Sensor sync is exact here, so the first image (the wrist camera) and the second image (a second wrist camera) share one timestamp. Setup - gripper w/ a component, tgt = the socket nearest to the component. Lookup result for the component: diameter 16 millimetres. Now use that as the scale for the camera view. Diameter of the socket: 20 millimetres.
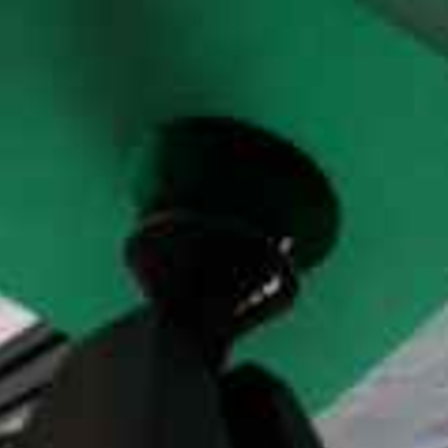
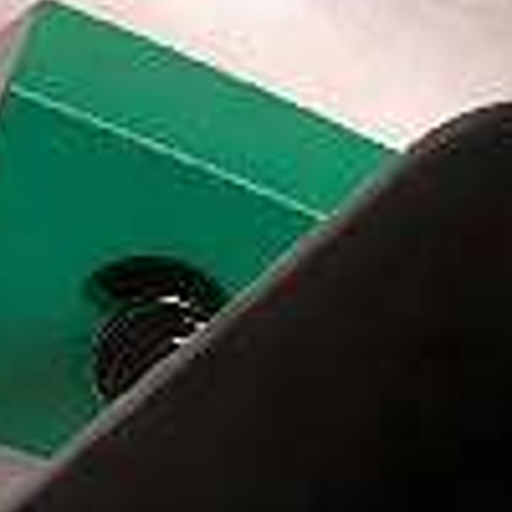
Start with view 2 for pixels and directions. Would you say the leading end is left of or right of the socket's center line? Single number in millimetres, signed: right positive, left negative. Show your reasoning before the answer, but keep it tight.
Leading end at (153, 343), socket at (151, 324)
Gap along the axis ≈ 3.4 mm
Pushed straight in, it lands at (155, 325)
Its miss has a component of 3.5 px right
Scale that way ≈ 8.47 px/mm
Offset = 3.5 / 8.47 = 0.4 mm
Answer: 0.4

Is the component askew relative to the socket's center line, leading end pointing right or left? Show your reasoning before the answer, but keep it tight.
Leading end at (153, 343)
10 mm back along its center line: (173, 398)
If it were straight, that would be at (147, 403)
The difference has a component of 24.9 px right
At about 9.28 px/mm, that's 24.9 / 9.28 = 2.7 mm
Its back end leans asin(2.7 / 10) = 16° that way, so its leading end points left
Answer: left

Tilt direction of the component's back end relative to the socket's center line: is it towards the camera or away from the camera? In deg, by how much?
5° towards
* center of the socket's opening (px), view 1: (232, 202)
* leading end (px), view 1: (221, 231)
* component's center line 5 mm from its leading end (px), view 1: (207, 281)
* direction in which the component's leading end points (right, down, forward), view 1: [0.26, -0.76, 0.60]
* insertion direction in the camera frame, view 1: [0.33, -0.54, 0.77]
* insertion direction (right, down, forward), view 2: [0.08, -0.63, 0.77]
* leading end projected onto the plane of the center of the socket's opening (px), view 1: (232, 205)
